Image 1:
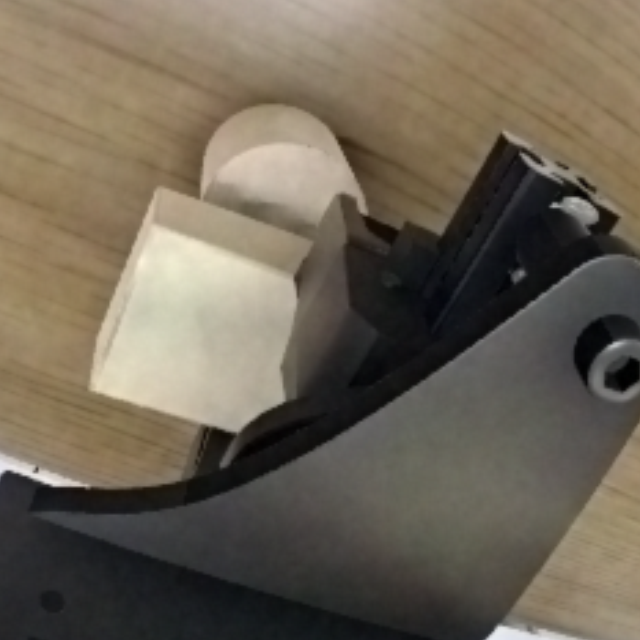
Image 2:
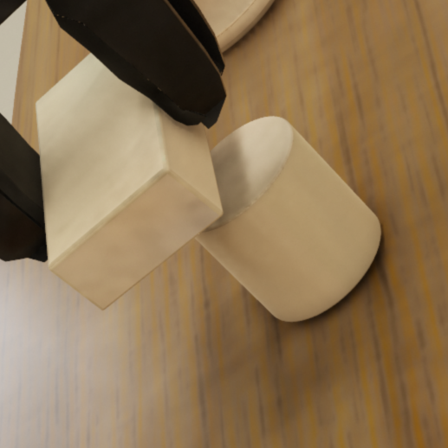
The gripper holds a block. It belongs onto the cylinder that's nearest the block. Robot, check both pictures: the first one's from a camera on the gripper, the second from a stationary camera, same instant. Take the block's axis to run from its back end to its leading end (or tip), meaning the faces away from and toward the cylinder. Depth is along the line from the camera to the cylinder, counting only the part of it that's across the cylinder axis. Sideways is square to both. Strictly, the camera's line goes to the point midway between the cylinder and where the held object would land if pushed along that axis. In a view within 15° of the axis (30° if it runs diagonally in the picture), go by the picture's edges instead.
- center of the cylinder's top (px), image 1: (284, 223)
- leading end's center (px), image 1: (300, 324)
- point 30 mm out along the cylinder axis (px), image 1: (299, 303)
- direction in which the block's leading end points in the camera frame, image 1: [-0.02, -0.59, 0.81]
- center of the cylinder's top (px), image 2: (233, 172)
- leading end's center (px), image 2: (147, 175)
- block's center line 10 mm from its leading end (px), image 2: (111, 144)
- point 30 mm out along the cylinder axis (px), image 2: (134, 72)
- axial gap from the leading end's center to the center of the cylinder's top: 14 mm
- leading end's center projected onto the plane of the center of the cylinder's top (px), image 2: (195, 221)
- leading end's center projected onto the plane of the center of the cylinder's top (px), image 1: (293, 286)
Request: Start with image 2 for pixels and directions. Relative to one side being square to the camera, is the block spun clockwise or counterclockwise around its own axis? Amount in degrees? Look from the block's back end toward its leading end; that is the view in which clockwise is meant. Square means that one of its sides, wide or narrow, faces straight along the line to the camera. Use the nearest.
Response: clockwise, 20°
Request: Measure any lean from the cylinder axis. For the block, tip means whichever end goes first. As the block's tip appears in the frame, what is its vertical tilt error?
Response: Tip tilted up
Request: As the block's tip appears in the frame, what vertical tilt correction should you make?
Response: Tip tilted down
